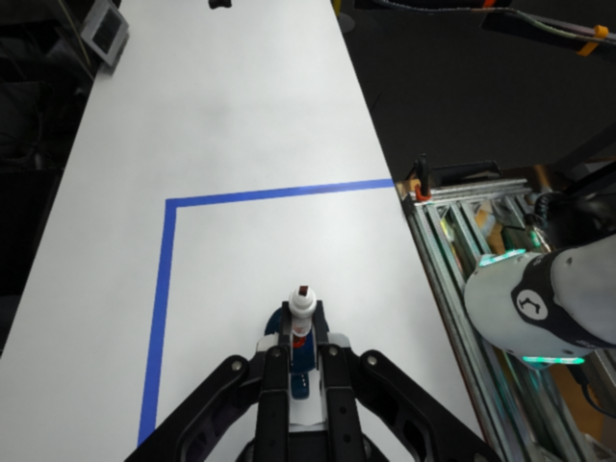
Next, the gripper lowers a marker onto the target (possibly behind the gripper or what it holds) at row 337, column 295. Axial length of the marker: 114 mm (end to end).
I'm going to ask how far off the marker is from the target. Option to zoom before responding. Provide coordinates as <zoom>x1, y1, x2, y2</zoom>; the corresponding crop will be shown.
<zoom>230, 280, 330, 380</zoom>
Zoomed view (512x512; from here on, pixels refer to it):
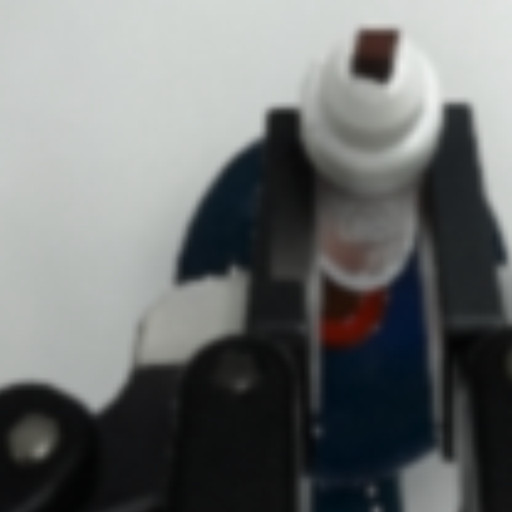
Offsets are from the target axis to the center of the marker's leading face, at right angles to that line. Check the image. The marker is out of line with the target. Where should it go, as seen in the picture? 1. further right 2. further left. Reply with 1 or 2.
2
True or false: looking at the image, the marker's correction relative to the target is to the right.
False
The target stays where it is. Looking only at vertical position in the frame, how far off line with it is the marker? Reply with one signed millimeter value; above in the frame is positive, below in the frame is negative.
+9.3 mm
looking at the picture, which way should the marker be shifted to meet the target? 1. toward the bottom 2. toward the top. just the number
1
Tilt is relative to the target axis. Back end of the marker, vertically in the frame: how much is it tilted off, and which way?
8°, up
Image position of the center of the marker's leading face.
(363, 237)
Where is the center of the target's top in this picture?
(336, 292)
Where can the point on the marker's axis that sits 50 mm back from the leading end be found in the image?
(367, 176)
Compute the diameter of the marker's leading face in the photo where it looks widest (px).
103 px
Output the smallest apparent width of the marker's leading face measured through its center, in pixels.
96 px
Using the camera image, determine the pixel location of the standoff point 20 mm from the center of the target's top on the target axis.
(334, 293)
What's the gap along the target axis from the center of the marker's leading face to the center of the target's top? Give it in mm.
Can't tell exactly when looking along the axis: about 0 to 15 mm. A side view would help.
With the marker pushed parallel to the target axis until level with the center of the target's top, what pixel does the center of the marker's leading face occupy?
(363, 237)
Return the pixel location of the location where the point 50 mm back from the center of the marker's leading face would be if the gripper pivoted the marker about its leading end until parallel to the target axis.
(364, 224)
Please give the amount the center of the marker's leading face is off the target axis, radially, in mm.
10.5 mm
